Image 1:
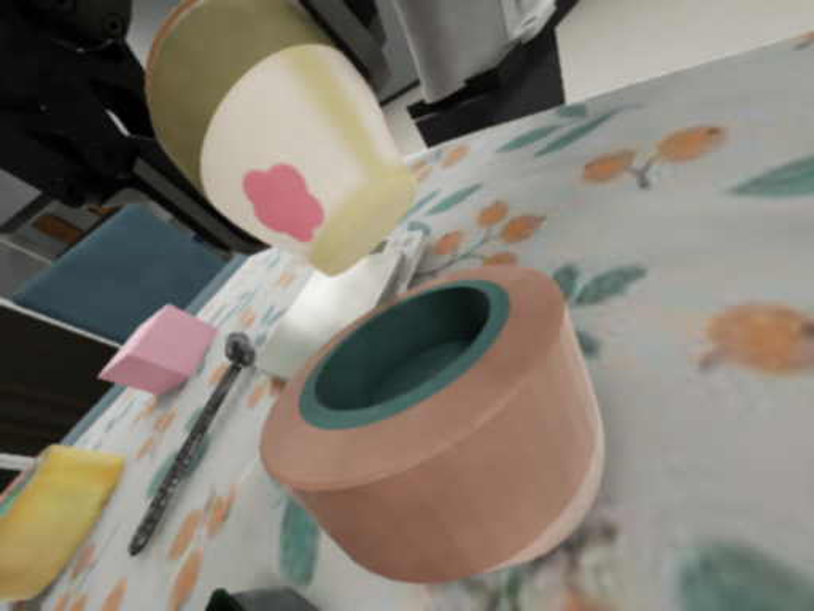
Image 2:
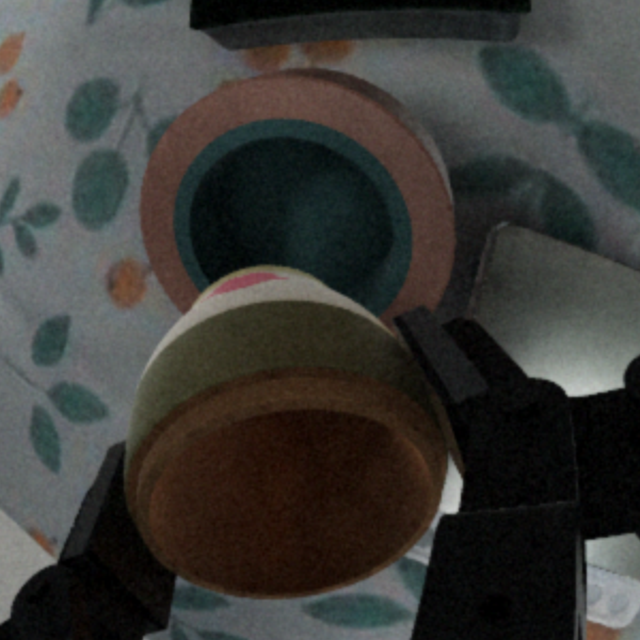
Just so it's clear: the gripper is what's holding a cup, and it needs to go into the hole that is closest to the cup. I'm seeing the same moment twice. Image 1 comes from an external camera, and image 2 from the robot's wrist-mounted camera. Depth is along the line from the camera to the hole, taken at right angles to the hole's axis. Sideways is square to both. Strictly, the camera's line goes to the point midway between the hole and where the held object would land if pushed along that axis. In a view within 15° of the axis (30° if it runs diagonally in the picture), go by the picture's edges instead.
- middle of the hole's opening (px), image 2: (287, 239)

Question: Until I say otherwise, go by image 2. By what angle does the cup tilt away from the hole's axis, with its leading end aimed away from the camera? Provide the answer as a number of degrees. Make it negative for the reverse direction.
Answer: 11

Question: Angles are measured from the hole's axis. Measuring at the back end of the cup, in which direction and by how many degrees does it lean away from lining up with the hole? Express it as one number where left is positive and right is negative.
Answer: -18°
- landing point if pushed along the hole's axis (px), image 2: (294, 285)

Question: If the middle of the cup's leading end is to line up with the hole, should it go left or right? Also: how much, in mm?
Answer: left, 8 mm

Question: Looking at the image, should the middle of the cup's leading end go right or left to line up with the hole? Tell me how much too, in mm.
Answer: left, 8 mm
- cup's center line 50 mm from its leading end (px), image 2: (289, 494)
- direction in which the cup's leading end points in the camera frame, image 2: [-0.07, -0.65, 0.75]
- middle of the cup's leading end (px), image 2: (266, 339)

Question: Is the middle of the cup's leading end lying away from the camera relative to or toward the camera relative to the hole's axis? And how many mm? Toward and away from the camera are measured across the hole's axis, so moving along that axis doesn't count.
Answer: away, 12 mm

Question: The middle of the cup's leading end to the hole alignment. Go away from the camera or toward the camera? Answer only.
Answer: toward
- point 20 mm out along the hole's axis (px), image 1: (365, 279)
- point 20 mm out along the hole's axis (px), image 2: (268, 269)
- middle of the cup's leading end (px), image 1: (373, 234)
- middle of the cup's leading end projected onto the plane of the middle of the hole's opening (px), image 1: (415, 311)
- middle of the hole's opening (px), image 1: (398, 335)
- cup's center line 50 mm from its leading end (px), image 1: (258, 114)

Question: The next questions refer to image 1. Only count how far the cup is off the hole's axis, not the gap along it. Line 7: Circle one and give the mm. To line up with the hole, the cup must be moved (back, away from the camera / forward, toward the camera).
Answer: Forward, toward the camera, 11 mm

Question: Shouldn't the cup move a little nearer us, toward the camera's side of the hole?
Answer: Yes
